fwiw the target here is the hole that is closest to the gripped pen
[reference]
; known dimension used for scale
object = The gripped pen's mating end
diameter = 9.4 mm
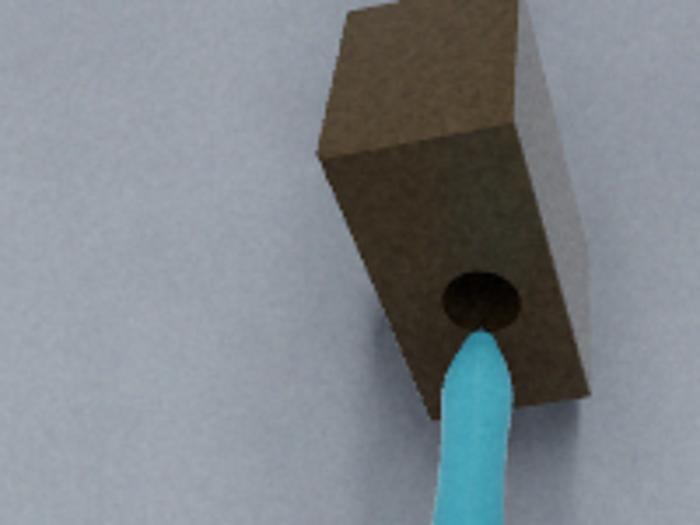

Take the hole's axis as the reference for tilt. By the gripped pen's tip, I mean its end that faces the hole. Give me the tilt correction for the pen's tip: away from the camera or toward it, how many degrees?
Toward the camera, 4°
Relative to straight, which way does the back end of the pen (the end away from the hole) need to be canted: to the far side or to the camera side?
Far side
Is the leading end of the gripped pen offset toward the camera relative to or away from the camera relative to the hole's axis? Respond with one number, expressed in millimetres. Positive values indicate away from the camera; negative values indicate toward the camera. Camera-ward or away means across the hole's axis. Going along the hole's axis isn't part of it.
2
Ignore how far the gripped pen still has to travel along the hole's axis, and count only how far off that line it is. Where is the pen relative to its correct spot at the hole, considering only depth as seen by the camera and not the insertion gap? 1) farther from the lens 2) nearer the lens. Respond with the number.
1
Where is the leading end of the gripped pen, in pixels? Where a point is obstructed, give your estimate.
(482, 321)
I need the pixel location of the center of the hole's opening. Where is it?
(481, 302)
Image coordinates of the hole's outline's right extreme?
(520, 306)
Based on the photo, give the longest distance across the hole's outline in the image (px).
79
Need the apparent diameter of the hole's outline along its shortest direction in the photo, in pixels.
61
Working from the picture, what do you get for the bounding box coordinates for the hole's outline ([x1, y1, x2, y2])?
[442, 271, 520, 332]
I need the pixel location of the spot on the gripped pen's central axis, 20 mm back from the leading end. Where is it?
(476, 412)
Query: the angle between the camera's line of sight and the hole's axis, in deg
40
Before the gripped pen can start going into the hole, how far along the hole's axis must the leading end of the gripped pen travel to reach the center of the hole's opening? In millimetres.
2 mm
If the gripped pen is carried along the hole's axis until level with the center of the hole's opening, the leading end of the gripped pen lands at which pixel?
(483, 313)
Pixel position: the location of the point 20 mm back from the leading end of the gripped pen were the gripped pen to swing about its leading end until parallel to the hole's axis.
(476, 420)
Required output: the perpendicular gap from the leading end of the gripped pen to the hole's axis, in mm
2
